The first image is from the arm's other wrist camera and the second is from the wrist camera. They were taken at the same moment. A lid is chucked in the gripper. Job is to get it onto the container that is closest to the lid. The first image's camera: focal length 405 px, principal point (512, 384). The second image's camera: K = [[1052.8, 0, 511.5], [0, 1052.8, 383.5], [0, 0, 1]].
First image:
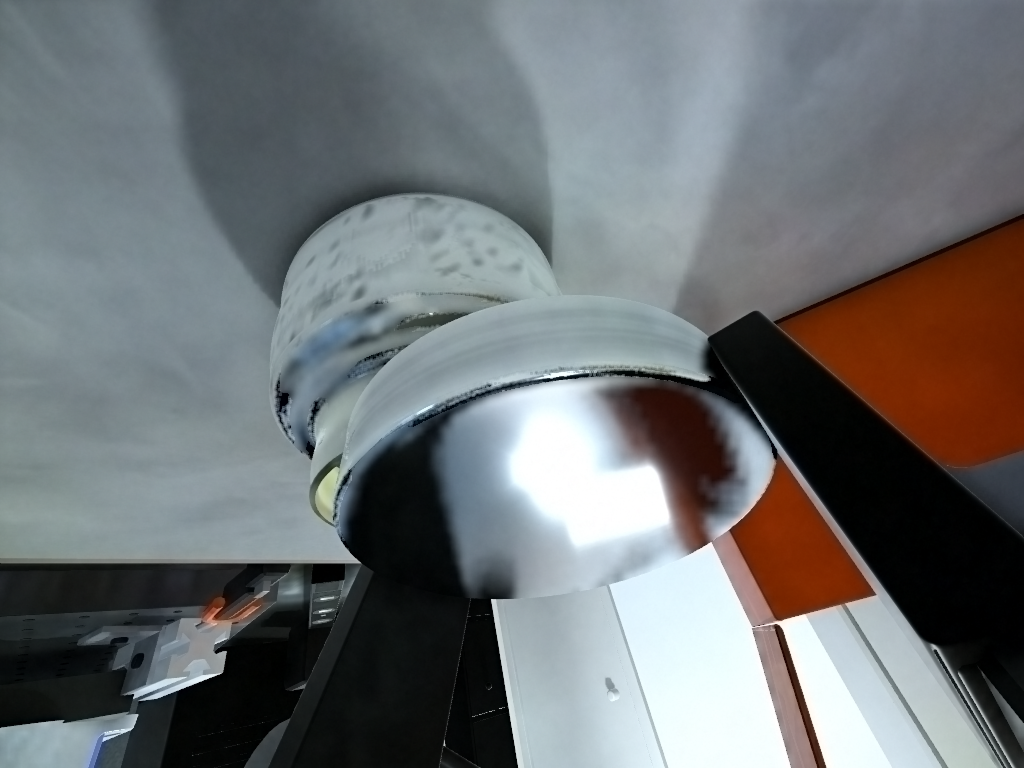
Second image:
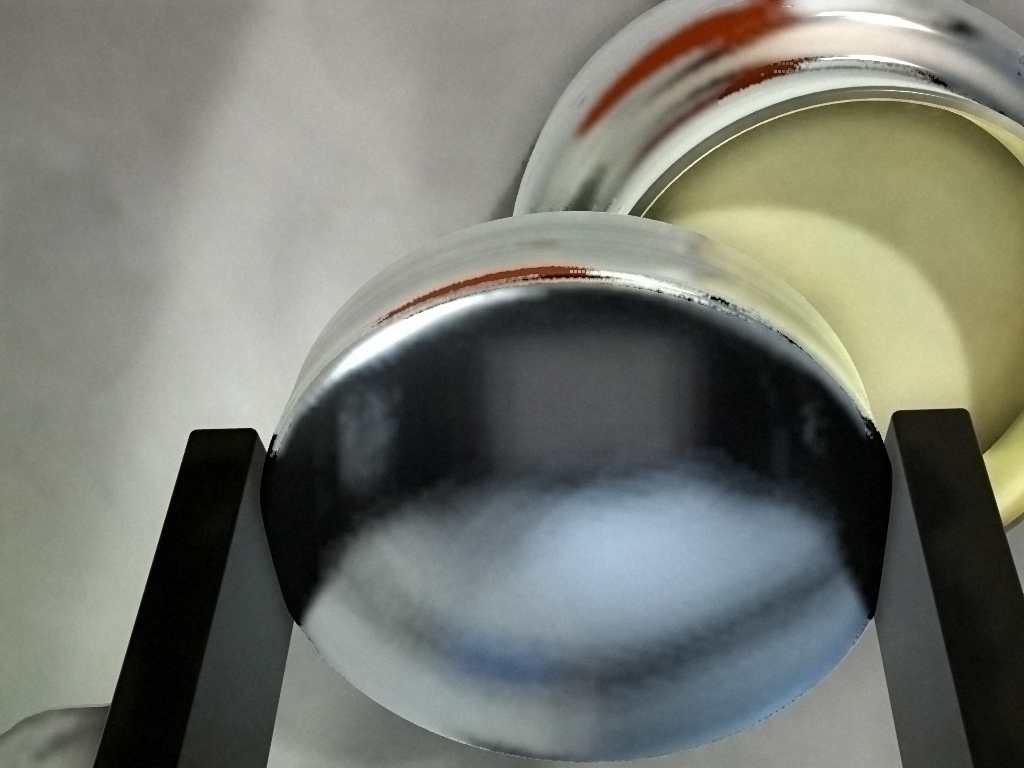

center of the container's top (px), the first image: (452, 492)
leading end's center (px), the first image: (544, 454)
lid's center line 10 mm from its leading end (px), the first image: (554, 507)
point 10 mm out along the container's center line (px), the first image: (457, 536)
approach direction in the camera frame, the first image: [-0.21, -0.78, 0.59]
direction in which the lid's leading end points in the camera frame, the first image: [-0.10, -0.70, 0.71]
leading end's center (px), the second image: (574, 479)
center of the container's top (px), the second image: (847, 361)
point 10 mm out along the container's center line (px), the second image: (869, 396)
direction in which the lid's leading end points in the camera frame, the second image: [0.07, -0.53, 0.84]
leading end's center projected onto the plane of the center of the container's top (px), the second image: (575, 448)
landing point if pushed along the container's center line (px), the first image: (533, 416)
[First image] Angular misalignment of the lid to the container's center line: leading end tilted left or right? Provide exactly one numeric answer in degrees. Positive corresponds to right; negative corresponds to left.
6
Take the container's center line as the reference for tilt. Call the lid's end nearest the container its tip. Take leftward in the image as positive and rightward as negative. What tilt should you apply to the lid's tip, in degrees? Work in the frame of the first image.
6°
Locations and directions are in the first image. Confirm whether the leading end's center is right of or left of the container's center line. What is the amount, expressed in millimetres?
right, 19 mm
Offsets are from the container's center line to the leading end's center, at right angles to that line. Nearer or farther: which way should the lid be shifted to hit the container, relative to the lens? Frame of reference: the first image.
Farther
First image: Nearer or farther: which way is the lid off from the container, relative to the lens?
Nearer
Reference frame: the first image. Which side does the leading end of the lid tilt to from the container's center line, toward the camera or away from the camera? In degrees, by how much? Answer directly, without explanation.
away, 9°
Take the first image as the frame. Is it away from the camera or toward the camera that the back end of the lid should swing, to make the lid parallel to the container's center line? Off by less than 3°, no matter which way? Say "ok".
away
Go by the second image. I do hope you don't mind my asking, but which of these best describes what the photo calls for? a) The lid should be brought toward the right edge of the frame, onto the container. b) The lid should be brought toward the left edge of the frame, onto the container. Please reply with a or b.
a
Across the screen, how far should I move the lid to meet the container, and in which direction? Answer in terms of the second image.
32 mm to the right
